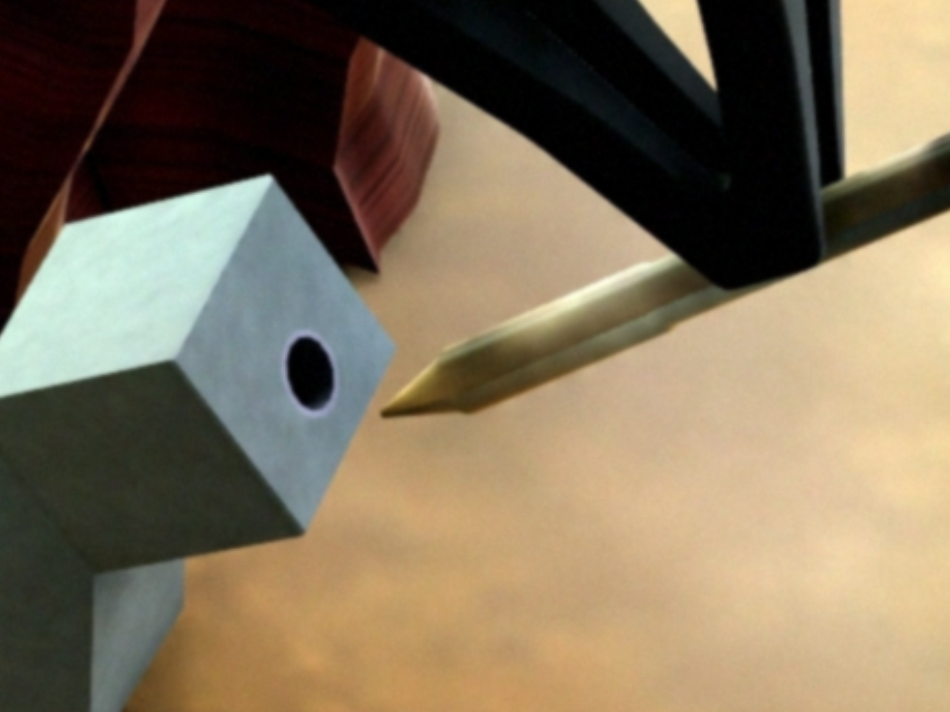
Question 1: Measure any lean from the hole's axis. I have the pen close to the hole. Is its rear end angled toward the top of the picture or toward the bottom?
Top
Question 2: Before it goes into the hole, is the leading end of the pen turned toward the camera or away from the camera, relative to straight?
toward
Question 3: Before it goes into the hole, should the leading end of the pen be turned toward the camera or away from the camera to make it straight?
away
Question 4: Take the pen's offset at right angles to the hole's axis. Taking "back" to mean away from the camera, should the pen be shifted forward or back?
back
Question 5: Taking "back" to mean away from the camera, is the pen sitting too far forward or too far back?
too far forward
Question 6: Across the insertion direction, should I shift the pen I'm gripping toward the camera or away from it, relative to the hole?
I should shift it away from the camera.
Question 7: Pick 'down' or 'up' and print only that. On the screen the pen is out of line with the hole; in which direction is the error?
down
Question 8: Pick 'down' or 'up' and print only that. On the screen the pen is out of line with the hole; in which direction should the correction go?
up
